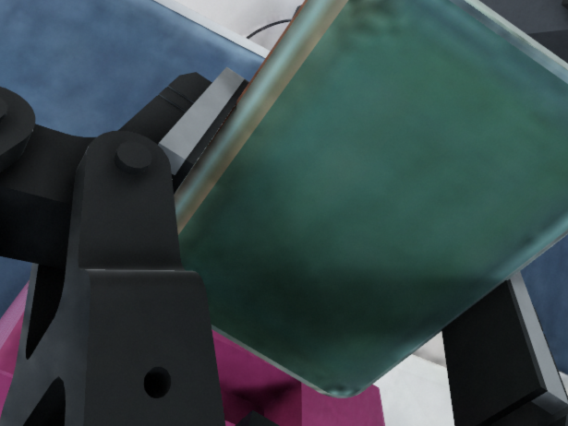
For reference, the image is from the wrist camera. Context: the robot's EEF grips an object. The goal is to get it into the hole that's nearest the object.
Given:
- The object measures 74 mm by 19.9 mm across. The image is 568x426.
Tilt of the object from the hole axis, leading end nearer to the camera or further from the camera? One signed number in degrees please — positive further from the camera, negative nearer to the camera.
7
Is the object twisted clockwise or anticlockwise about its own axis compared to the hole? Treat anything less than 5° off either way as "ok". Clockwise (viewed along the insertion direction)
Clockwise
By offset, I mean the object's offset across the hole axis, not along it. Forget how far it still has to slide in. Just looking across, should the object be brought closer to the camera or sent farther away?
farther away
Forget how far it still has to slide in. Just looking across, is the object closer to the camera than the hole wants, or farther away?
closer
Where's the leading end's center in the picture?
[244, 312]
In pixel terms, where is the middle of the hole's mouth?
[210, 372]
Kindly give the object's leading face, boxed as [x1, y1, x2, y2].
[132, 232, 336, 401]
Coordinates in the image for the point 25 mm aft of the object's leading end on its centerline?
[288, 264]
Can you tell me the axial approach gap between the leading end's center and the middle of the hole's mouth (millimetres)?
27.6
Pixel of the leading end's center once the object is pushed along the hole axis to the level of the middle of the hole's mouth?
[191, 359]
